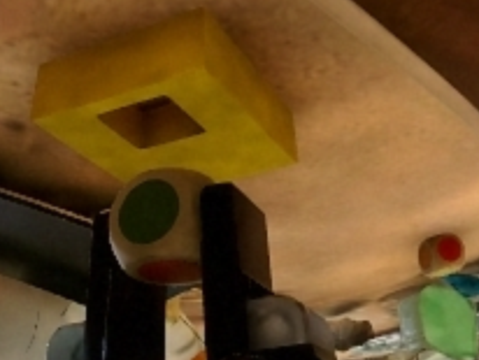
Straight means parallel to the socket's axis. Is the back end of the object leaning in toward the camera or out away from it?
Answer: toward
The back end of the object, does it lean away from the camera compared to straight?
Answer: No
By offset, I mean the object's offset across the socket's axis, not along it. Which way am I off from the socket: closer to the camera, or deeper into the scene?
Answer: Closer to the camera.
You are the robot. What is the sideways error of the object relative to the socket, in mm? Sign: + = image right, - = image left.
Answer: +5.5 mm
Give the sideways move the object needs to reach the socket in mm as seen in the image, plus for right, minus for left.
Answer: -5.5 mm
